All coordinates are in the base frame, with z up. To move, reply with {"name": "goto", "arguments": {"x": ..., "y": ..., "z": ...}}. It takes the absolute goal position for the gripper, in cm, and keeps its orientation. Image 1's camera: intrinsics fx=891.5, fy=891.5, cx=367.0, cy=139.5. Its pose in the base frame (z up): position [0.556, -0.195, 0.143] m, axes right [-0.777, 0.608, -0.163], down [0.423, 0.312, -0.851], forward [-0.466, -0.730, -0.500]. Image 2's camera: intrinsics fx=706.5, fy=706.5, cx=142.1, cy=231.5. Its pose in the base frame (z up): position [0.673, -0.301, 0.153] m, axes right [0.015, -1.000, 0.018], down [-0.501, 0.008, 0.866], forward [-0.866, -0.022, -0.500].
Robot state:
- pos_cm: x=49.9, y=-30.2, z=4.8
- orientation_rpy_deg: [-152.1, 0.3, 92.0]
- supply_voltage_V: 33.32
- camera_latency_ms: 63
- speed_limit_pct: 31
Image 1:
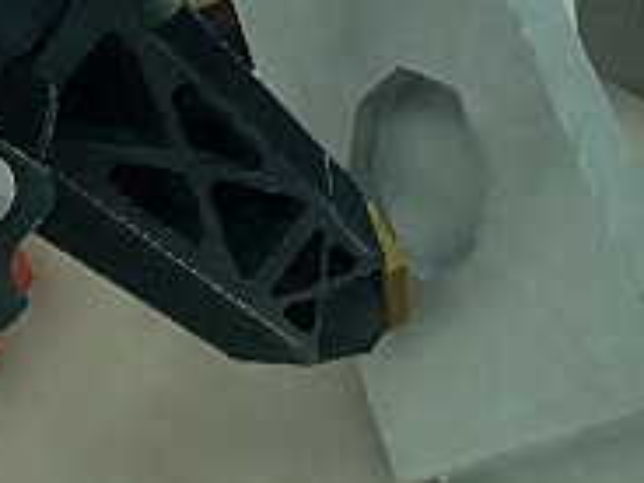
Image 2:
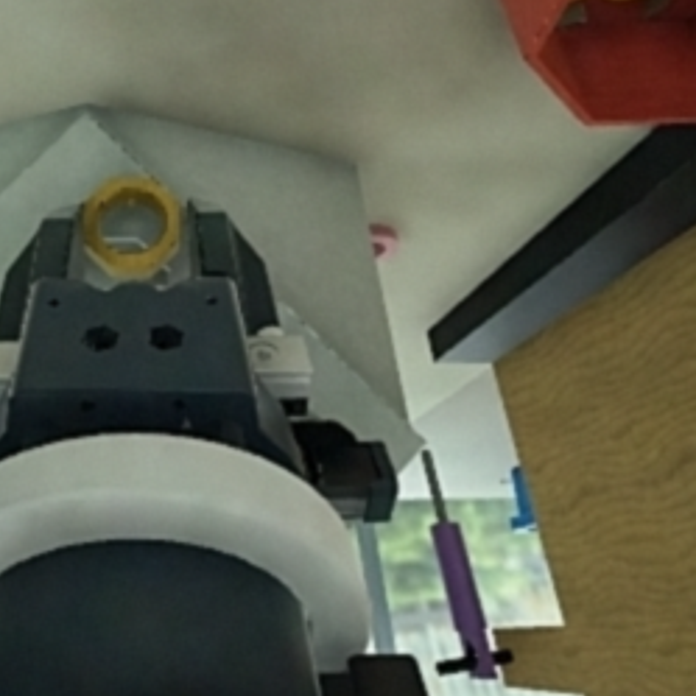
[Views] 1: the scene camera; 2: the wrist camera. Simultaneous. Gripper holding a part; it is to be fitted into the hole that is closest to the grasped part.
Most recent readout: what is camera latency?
63 ms
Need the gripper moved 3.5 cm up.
{"name": "goto", "arguments": {"x": 49.9, "y": -30.2, "z": 8.3}}
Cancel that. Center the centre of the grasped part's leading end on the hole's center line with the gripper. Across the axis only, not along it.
{"name": "goto", "arguments": {"x": 49.3, "y": -29.7, "z": 6.4}}
